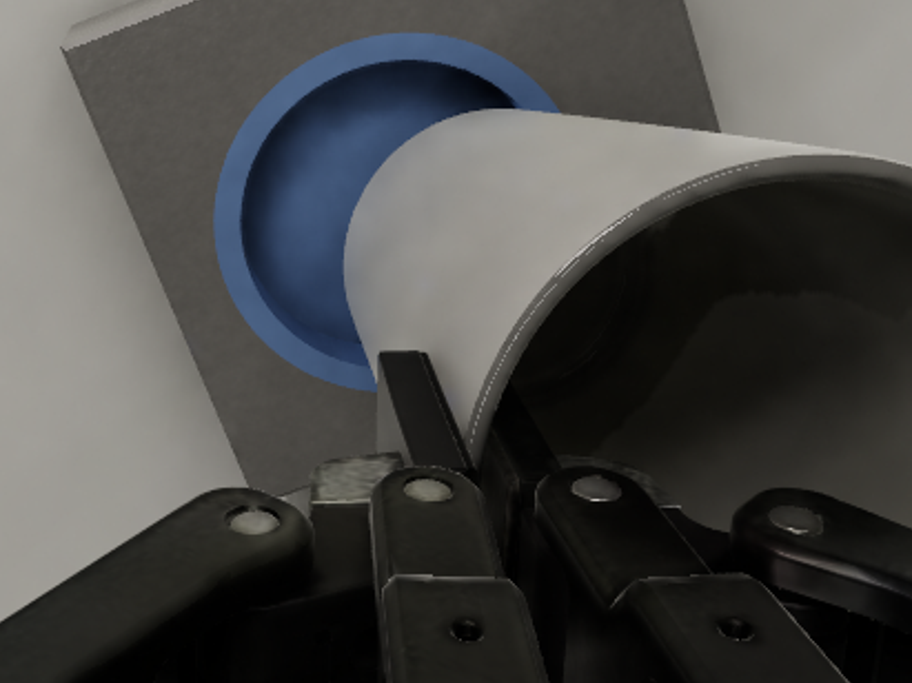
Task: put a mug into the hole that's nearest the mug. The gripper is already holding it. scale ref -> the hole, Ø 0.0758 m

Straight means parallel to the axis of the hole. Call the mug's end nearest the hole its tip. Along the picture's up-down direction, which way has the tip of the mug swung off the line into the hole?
Downward
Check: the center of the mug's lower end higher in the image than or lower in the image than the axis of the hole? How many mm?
6.3 mm lower
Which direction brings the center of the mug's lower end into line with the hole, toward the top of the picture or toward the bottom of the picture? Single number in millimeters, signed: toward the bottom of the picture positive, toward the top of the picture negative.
-6.3
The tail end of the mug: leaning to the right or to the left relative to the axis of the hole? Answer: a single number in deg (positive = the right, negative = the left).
1
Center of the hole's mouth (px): (401, 219)
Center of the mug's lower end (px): (495, 261)
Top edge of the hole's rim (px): (407, 59)
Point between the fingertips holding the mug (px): (434, 417)
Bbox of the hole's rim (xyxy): [241, 61, 560, 367]
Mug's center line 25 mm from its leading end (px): (529, 288)
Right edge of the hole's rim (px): (560, 216)
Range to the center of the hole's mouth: 28.6 cm
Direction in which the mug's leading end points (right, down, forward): [-0.08, -0.15, 0.98]
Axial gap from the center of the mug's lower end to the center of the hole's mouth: 13.0 mm
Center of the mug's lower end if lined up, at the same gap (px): (412, 236)
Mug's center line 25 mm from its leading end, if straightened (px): (526, 301)
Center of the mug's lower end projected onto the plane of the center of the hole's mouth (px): (481, 243)
